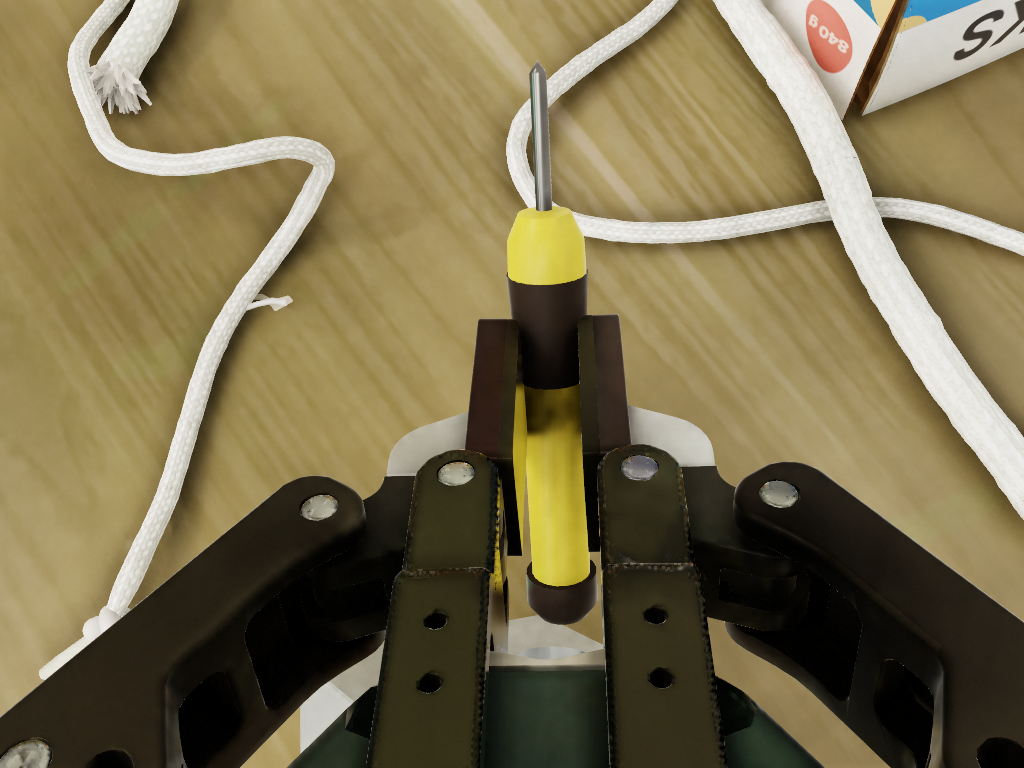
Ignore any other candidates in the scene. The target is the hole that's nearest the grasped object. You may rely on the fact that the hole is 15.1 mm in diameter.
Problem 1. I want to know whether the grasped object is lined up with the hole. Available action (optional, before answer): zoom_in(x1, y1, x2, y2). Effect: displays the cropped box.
zoom_in(430, 360, 800, 730)
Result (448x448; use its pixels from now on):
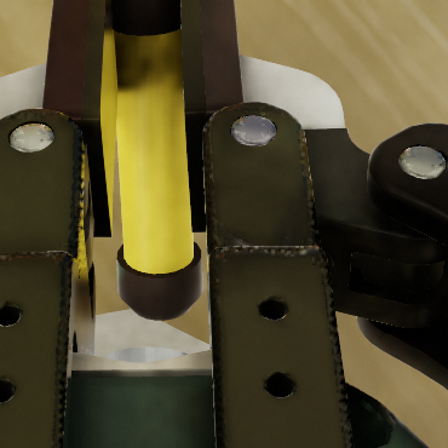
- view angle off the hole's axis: 70.2 degrees
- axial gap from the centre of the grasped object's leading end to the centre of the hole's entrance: 9 mm
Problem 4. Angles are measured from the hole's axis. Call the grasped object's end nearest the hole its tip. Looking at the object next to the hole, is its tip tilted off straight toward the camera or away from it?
Its tip is tilted off away from the camera.
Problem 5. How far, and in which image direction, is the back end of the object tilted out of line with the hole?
3.1° to the left
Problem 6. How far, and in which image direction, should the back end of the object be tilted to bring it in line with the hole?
3.1° to the right
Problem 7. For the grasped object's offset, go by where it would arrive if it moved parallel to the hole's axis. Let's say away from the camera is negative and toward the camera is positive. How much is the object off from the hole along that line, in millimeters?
-2 mm
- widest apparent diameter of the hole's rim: 93 px
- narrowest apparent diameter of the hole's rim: 33 px
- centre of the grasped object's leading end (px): (161, 302)
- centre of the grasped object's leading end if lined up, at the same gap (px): (151, 306)
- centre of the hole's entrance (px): (150, 362)
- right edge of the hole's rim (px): (197, 364)
